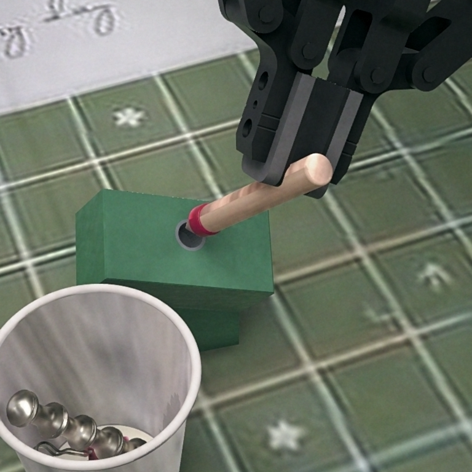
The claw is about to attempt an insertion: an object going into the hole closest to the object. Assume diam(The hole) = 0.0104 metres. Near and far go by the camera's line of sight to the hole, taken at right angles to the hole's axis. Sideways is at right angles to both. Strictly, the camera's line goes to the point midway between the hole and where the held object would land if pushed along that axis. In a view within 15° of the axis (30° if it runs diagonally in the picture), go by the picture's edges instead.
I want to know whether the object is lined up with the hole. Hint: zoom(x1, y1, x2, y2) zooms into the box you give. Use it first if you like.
zoom(140, 170, 240, 270)
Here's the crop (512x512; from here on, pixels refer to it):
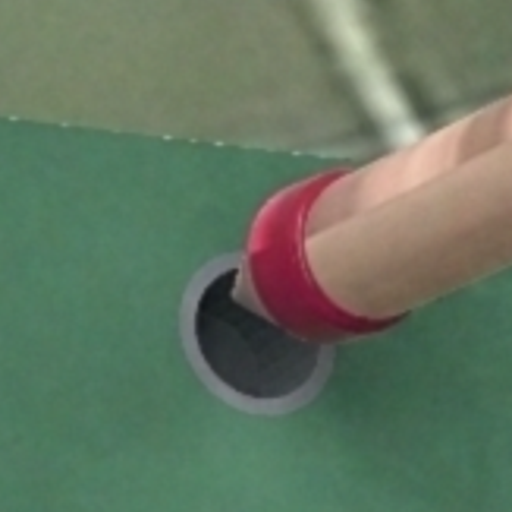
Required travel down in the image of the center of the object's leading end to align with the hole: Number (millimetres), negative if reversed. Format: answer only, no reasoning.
3.1
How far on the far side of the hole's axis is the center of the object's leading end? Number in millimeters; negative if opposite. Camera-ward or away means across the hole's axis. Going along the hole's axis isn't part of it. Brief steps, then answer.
Leading end at (238, 296), hole at (258, 332)
Gap along the axis ≈ 3.0 mm
Pushed straight in, it lands at (221, 308)
Its miss has a component of 15.5 px towards the camera
Scale that way ≈ 11.36 px/mm
Offset = 15.5 / 11.36 = 1.4 mm
Answer: -1.4
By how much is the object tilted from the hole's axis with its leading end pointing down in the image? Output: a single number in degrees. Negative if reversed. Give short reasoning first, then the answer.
Leading end at (238, 296)
30 mm back along its center line: (433, 210)
If it were straight, that would be at (418, 163)
The difference has a component of 47.0 px down in the image
At about 14.26 px/mm, that's 47.0 / 14.26 = 3.3 mm
Its back end leans asin(3.3 / 30) = 6° that way, so its leading end points up in the image
Answer: -6
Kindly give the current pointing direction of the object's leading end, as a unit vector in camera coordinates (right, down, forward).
[-0.49, 0.19, 0.85]
